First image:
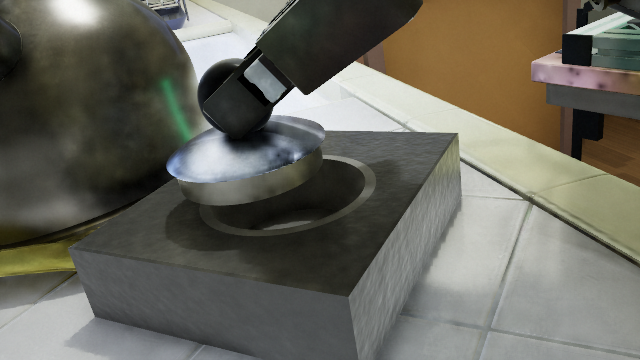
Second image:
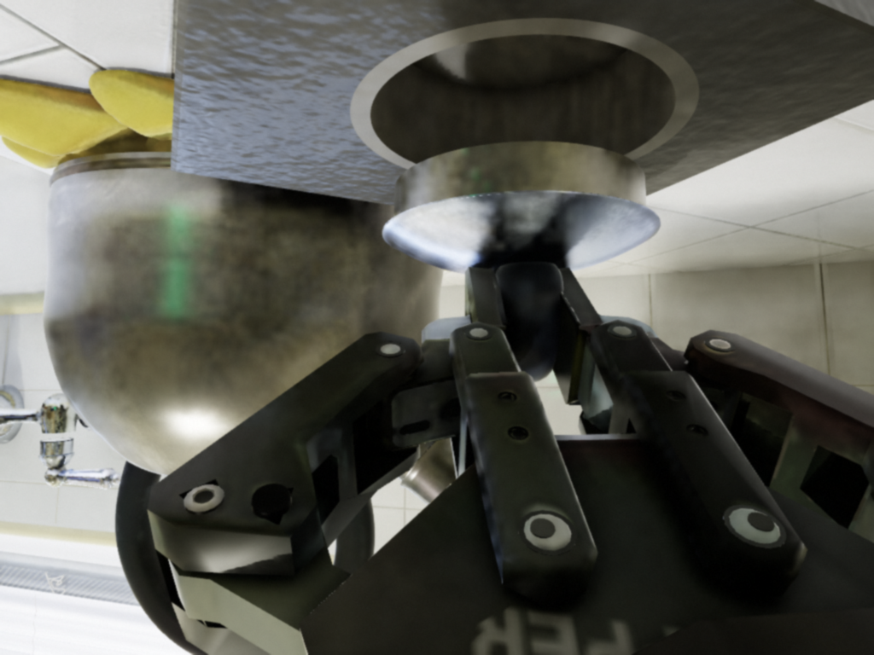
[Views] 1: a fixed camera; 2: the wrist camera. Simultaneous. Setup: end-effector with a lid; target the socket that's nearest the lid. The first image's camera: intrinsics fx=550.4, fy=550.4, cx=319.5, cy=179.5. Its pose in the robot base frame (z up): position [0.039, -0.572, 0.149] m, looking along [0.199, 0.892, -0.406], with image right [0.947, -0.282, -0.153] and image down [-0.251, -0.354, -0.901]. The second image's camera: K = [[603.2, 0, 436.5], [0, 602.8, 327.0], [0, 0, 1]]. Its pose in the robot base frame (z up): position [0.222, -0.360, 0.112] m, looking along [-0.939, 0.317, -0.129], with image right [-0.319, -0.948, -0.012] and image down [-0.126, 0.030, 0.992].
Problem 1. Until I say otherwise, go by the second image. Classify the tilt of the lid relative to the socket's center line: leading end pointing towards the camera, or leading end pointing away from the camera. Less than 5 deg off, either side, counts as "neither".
neither

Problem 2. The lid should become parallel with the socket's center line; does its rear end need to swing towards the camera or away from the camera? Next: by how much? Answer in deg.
Towards, 1 deg

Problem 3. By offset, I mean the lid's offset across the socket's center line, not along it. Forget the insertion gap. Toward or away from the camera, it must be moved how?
Toward the camera

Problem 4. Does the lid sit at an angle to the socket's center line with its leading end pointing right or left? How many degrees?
0 deg
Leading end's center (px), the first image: (252, 170)
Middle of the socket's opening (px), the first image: (287, 189)
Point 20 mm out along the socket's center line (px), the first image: (279, 151)
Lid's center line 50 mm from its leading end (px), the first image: (227, 67)
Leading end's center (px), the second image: (516, 191)
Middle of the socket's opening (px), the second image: (517, 124)
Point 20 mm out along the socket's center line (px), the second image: (518, 198)
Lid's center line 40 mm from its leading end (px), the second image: (518, 334)
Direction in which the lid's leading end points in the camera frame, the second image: [0.00, -0.99, 0.11]
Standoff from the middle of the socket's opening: 12.9 mm
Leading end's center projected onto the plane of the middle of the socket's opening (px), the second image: (516, 148)
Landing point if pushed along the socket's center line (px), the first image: (257, 194)

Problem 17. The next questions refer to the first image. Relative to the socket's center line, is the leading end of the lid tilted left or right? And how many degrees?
Right, 1 deg

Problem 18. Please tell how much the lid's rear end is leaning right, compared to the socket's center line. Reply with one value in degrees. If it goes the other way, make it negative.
-1
